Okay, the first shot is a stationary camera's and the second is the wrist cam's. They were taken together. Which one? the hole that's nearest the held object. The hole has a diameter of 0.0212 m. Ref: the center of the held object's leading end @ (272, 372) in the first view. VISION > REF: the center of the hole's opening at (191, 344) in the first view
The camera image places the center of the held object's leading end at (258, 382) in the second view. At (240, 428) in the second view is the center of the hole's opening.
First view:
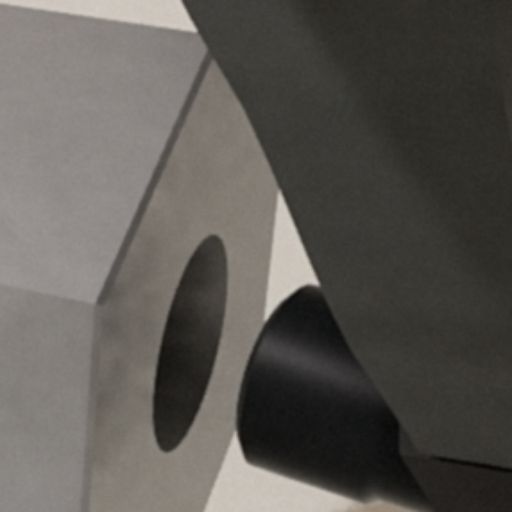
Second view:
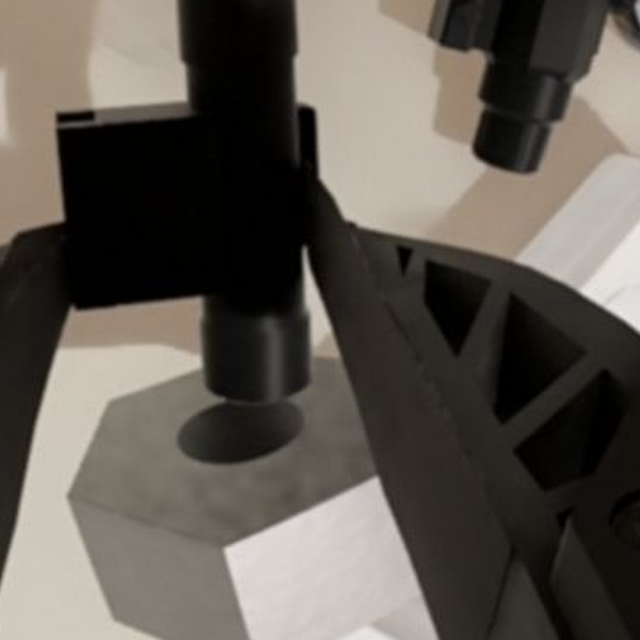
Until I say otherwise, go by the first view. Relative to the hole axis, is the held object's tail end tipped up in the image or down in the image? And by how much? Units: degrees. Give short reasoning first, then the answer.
Leading end at (272, 372)
10 mm back along its center line: (378, 405)
If it were straight, that would be at (383, 396)
The difference has a component of 9.7 px down in the image
At about 11.31 px/mm, that's 9.7 / 11.31 = 0.9 mm
Its tail end leans asin(0.9 / 10) = 5° that way, so its leading end points up in the image
Answer: Down, 5 degrees
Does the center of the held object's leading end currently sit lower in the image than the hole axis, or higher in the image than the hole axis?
Lower
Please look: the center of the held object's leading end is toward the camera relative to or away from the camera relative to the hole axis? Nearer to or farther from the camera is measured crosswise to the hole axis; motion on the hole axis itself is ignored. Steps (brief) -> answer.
The first view: leading end at (272, 372), hole at (191, 344)
The second view: leading end at (258, 382), hole at (240, 428)
Let g be the gap along the axis, d the offset away from the first view's camera, and s the offset downward in the first view
s ≈ 1.0 mm
In the first view it looks 7.6 mm out along the axis: 0.97 g + 0.25 d = 7.6
In the second view it looks 4.5 mm across the axis (right is positive): -0.79 d + 0.62 s = 4.5
Solving: g = 9.1 mm, d = -4.9 mm
Answer: Toward
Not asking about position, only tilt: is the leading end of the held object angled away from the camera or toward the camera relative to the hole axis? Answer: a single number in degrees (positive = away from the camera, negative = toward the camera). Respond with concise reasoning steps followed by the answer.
If it were straight, the held object would be seen about 78° from end-on
It's seen about 72° from end-on
Its tail end leans 78 - 72 = 6° toward the camera, so its leading end points away from the camera
Answer: 6
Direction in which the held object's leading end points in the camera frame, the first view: [-0.79, -0.29, 0.54]
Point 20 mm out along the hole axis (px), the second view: (215, 323)
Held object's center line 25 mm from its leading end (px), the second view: (249, 234)
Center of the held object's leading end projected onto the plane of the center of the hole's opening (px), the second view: (268, 429)
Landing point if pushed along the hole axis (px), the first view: (175, 351)
